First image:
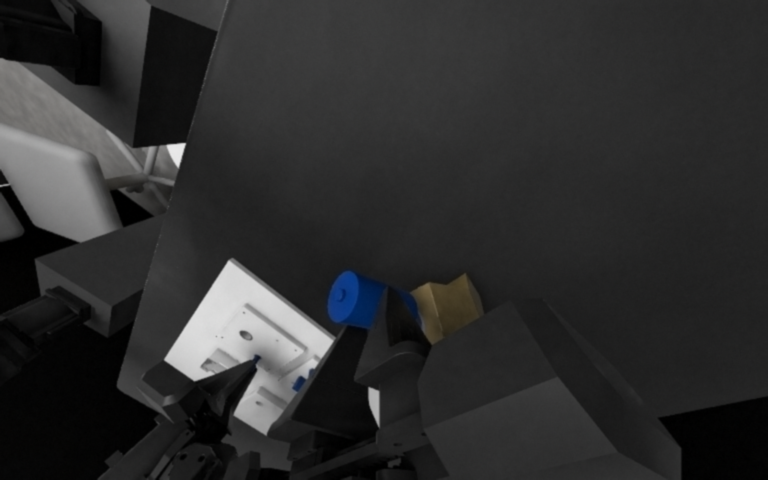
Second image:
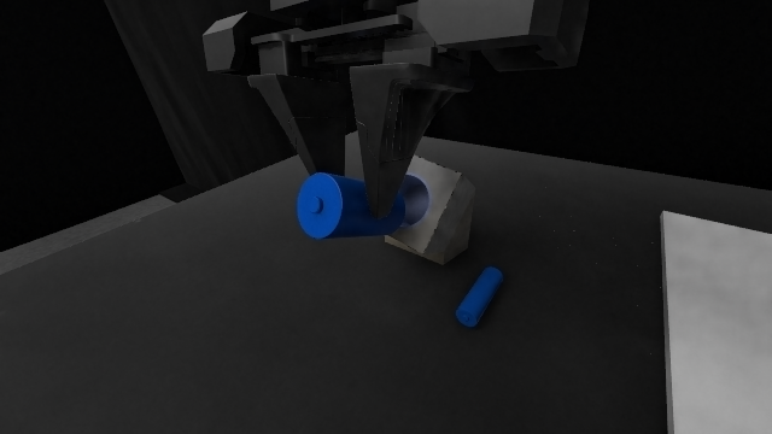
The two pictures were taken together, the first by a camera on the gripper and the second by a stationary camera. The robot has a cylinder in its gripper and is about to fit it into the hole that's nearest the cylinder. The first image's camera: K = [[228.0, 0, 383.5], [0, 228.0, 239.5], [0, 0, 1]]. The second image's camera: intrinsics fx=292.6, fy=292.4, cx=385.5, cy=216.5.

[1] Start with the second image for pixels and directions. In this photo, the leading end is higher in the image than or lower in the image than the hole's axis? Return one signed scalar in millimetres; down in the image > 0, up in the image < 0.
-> 9.5
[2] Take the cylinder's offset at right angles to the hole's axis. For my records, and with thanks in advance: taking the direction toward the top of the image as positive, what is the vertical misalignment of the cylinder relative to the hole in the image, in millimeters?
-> -9.5 mm
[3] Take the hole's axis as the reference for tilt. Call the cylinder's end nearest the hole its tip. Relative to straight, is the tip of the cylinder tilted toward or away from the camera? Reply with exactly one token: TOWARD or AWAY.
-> TOWARD
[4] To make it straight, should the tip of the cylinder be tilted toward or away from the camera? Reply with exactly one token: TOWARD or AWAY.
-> AWAY
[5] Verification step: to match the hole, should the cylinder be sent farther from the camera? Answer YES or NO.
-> NO
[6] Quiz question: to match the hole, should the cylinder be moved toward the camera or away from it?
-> Toward it
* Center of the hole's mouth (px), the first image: (406, 328)
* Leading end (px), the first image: (401, 312)
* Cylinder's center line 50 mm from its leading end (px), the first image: (352, 298)
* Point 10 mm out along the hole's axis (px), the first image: (397, 328)
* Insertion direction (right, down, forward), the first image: [0.78, 0.22, 0.59]
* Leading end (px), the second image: (384, 210)
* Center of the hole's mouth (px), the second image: (403, 200)
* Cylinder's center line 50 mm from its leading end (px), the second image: (329, 206)
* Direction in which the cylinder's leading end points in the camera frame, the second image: [0.57, 0.02, 0.82]
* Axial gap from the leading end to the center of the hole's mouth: 8.2 mm
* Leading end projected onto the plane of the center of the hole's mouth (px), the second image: (389, 211)
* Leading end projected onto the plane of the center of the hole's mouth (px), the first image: (409, 312)
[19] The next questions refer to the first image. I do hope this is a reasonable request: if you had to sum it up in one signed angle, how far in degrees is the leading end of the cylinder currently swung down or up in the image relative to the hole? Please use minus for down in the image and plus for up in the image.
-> -8°
